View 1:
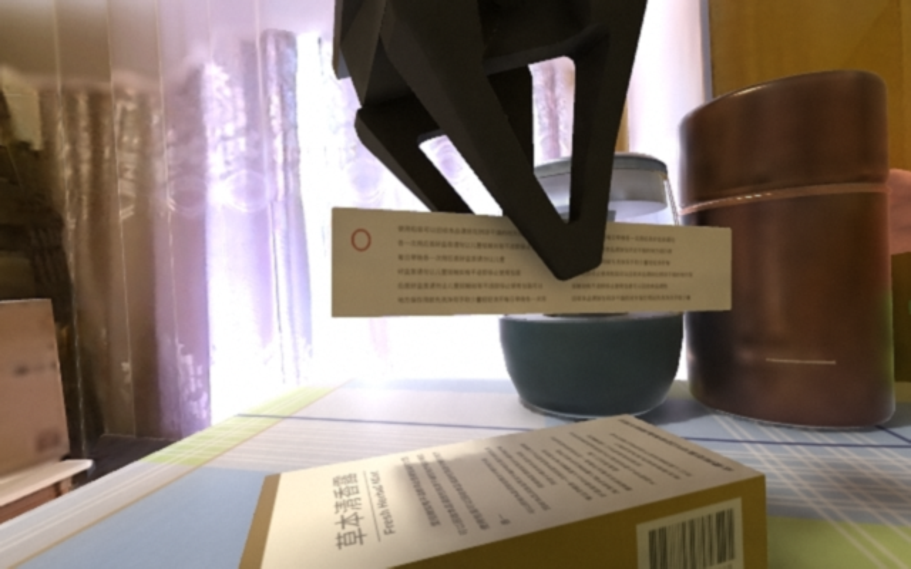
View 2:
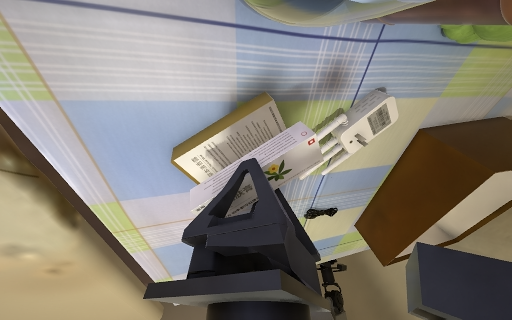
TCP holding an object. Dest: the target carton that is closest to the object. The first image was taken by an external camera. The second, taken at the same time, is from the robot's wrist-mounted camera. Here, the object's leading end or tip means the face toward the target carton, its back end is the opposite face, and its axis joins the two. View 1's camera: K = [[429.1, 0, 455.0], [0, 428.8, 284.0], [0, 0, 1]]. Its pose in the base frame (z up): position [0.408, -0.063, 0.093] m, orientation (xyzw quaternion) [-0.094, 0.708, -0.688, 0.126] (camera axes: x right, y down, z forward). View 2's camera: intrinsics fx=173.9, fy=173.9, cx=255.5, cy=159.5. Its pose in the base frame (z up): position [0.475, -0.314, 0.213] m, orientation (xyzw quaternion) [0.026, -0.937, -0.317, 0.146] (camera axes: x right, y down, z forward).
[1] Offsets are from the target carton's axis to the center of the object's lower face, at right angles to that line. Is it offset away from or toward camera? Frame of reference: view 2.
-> Toward
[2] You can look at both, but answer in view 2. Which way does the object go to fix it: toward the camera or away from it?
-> Away from the camera, 6.7 mm.
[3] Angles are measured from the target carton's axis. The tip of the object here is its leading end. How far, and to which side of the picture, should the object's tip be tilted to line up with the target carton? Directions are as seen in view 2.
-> 3° to the right
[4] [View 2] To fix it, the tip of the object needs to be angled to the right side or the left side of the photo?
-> It needs to be angled to the right side.
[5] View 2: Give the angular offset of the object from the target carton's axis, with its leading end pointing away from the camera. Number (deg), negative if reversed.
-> 1
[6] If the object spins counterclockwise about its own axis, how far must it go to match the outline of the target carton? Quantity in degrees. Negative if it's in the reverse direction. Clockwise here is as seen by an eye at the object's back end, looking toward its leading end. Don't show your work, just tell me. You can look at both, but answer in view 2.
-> 0
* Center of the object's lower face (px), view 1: [532, 310]
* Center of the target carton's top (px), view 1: [501, 474]
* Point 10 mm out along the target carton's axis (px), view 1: [499, 442]
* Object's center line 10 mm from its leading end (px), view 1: [532, 279]
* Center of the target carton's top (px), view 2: [233, 149]
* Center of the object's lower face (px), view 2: [252, 167]
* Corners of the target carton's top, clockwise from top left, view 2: [169, 162], [273, 99], [290, 137], [202, 188]
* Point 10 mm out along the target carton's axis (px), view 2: [234, 154]
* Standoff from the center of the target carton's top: 49.8 mm
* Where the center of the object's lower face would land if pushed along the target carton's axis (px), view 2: [242, 141]
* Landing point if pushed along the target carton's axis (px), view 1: [539, 462]
